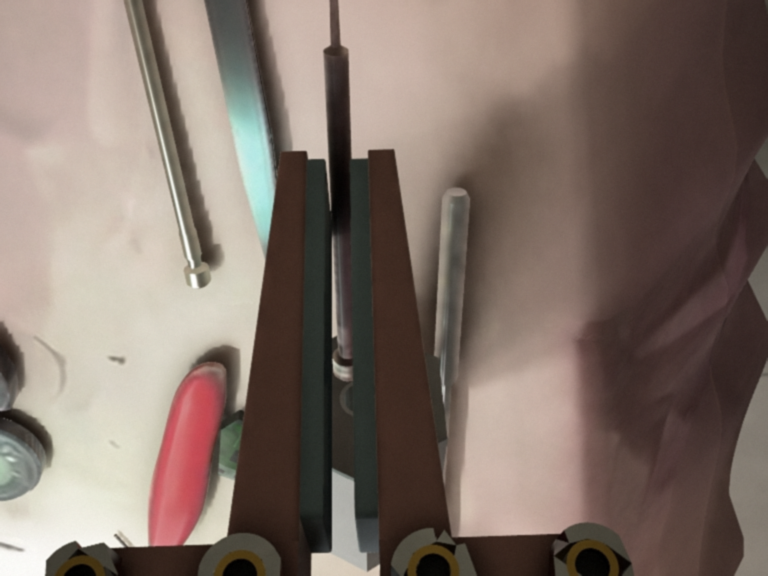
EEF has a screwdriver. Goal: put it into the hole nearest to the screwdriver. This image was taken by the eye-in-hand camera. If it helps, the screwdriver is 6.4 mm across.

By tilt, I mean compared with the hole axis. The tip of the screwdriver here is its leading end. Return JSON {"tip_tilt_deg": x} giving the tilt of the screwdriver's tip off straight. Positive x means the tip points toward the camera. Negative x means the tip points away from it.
{"tip_tilt_deg": 11}
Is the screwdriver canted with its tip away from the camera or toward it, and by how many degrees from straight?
Tip toward the camera, 11°
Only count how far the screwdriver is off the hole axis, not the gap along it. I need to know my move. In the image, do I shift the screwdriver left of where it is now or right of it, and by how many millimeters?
Right of it, 2.6 mm
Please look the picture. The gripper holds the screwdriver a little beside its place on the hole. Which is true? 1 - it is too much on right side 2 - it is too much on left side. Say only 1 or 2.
2
